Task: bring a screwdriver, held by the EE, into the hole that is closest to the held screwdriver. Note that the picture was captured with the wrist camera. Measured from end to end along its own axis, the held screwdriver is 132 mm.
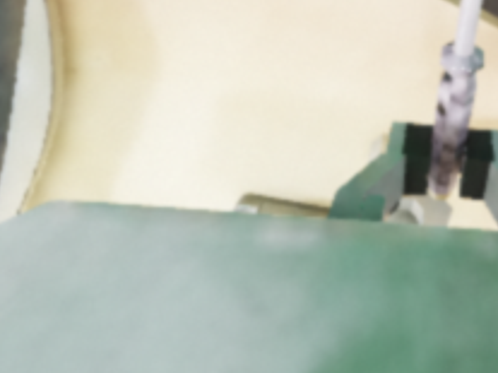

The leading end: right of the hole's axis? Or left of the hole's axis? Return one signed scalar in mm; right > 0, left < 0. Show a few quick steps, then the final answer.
Leading end at (440, 189), hole at (405, 215)
Gap along the axis ≈ 30.0 mm
Pushed straight in, it lands at (427, 217)
Its miss has a component of 20.7 px right
Scale that way ≈ 2.29 px/mm
Offset = 20.7 / 2.29 = 9.0 mm
So: 9.0

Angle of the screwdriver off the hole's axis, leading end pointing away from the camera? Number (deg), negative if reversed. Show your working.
If it were straight, the screwdriver would be seen about 25° from end-on
It's seen about 29° from end-on
Its back end leans 29 - 25 = 4° away from the camera, so its leading end points towards the camera
So: -4

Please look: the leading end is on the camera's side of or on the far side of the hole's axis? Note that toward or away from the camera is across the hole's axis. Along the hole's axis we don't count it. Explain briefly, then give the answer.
Leading end at (440, 189), hole at (405, 215)
Gap along the axis ≈ 30.0 mm
Pushed straight in, it lands at (427, 217)
Its miss has a component of 7.3 px away from the camera
Scale that way ≈ 2.38 px/mm
Offset = 7.3 / 2.38 = 3.1 mm
So: Far side

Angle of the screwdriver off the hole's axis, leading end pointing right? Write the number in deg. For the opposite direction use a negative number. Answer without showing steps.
7
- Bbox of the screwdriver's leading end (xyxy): [427, 177, 452, 201]
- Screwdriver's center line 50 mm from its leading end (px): (454, 106)
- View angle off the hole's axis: 21°
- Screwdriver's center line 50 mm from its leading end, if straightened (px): (470, 121)
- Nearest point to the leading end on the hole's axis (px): (416, 186)
